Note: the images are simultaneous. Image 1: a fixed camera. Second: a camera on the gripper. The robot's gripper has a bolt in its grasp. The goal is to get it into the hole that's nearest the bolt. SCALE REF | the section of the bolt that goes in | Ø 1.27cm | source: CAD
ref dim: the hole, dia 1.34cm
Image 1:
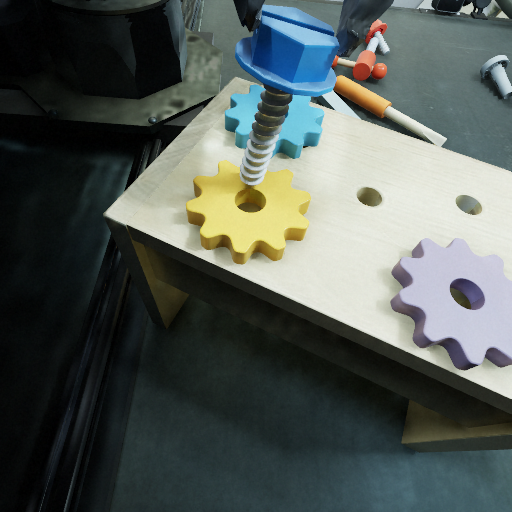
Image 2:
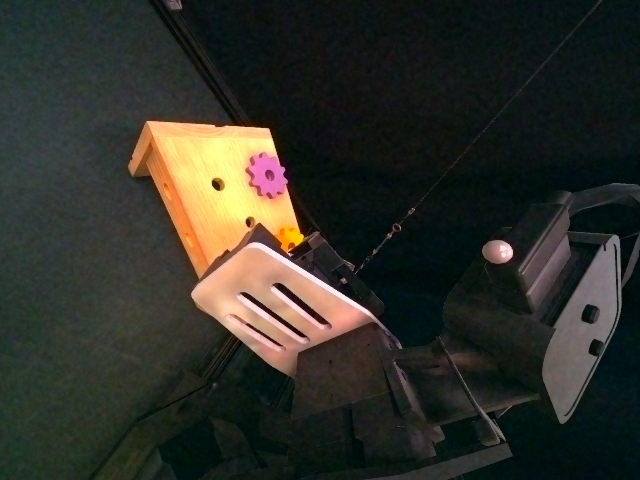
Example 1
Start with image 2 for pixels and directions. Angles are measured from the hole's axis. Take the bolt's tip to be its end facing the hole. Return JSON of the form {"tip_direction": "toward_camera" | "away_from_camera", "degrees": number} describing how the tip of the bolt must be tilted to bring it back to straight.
{"tip_direction": "toward_camera", "degrees": 11}
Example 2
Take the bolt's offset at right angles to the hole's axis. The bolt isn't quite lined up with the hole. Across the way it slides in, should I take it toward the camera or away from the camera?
away
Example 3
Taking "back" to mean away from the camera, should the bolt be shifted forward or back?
back
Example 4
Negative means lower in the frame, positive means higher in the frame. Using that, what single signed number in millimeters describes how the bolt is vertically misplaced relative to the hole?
-7 mm
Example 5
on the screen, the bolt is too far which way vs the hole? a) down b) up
a
